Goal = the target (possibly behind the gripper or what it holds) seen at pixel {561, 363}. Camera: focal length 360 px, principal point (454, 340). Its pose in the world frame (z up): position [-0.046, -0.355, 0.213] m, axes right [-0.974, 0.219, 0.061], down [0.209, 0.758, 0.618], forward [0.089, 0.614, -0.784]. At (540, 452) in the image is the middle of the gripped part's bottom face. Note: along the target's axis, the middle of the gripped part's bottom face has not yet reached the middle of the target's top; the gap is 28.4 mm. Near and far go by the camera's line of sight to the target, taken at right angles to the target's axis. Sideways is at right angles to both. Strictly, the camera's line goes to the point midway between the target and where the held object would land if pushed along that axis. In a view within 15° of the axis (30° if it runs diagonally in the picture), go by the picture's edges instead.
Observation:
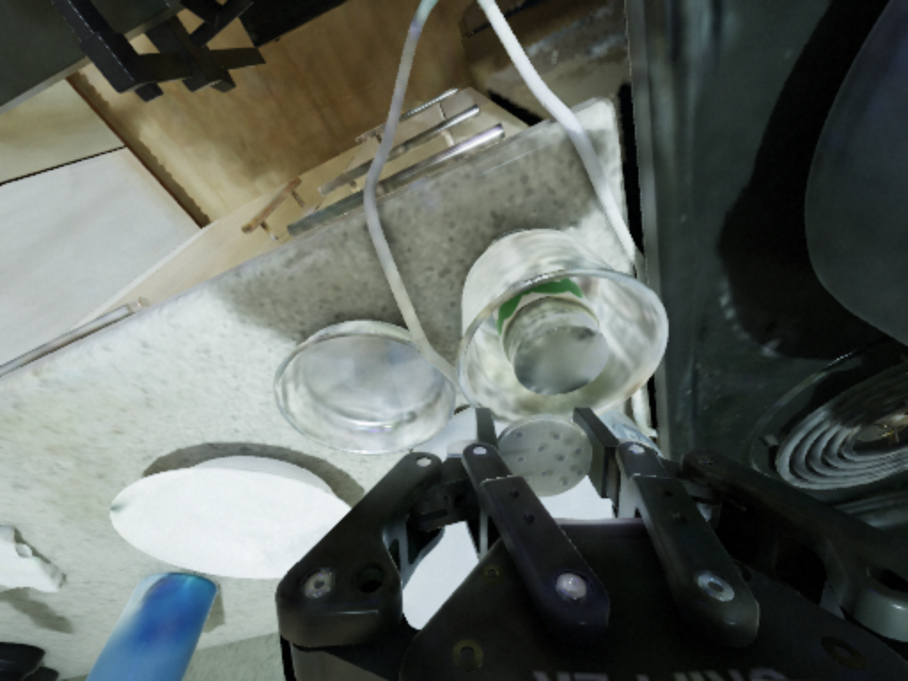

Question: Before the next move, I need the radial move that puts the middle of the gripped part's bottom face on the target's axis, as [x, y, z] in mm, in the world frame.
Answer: [-17.7, -18.8, 0.0]

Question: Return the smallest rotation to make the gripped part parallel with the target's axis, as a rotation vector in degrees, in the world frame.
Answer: [-16, -1, 0]

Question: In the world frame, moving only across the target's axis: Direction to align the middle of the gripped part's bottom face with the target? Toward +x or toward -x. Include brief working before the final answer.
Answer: Move to the right ≈ 20.5 mm, along [-0.99, -0.16, 0.00]
Move further from the camera ≈ -15.6 mm, along [-0.16, 0.99, 0.00]
x: 20.5 × -0.99 + -15.6 × -0.16 = -17.8 mm
=> -x

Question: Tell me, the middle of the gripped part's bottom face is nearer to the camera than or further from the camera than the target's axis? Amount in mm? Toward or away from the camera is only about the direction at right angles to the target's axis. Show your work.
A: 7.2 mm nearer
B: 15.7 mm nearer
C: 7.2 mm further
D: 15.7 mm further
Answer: Leading end at (540, 452), target at (561, 363)
Gap along the axis ≈ 28.4 mm
Pushed straight on, it lands at (525, 400)
Its miss has a component of 23.8 px further from the camera
Scale that way ≈ 1.52 px/mm
Offset = 23.8 / 1.52 = 15.7 mm
=> D

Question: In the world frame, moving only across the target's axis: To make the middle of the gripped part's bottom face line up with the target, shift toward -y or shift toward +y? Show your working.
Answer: Move to the right ≈ 20.5 mm, along [-0.99, -0.16, 0.00]
Move further from the camera ≈ -15.6 mm, along [-0.16, 0.99, 0.00]
y: 20.5 × -0.16 + -15.6 × 0.99 = -18.7 mm
=> -y

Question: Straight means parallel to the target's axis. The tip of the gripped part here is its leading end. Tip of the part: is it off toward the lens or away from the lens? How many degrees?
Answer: Away from the lens, 16°

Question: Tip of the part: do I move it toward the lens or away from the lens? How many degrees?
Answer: Toward the lens, 16°
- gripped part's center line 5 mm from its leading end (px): (543, 461)
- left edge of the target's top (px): (516, 378)
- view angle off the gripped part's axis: 41 degrees
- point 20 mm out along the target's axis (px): (577, 398)
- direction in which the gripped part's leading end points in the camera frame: [0.03, -0.39, 0.92]
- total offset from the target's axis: 25.8 mm
